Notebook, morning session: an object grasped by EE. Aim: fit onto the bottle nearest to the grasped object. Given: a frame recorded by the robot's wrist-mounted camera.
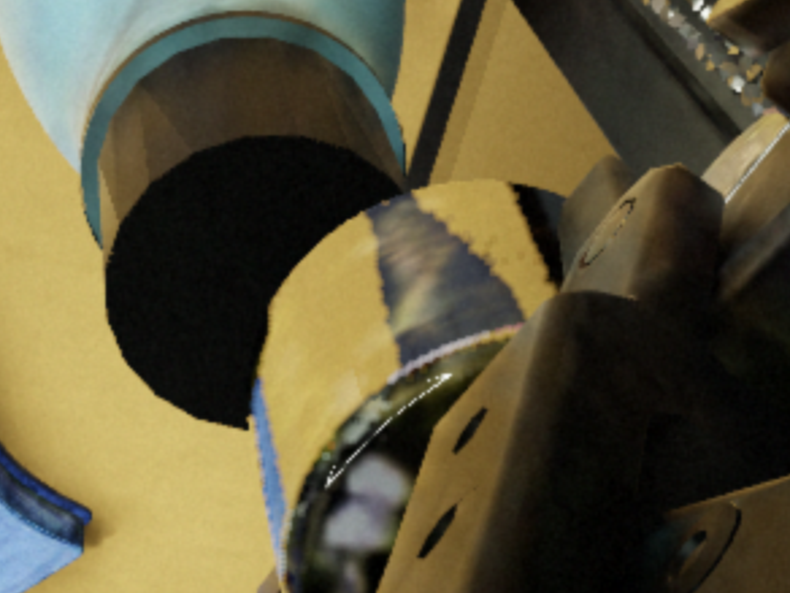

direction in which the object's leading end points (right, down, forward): [-0.15, -0.50, 0.85]
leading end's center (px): (461, 381)
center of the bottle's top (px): (270, 289)
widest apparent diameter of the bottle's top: 333 px
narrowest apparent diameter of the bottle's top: 295 px
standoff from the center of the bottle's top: 25.8 mm

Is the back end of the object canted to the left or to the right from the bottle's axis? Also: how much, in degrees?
0 degrees

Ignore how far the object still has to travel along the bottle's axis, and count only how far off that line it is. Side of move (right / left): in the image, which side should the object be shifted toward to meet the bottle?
Left
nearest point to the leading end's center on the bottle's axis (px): (301, 418)

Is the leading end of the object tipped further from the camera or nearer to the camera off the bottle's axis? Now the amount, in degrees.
further, 1 degree
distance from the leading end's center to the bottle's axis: 14.8 mm
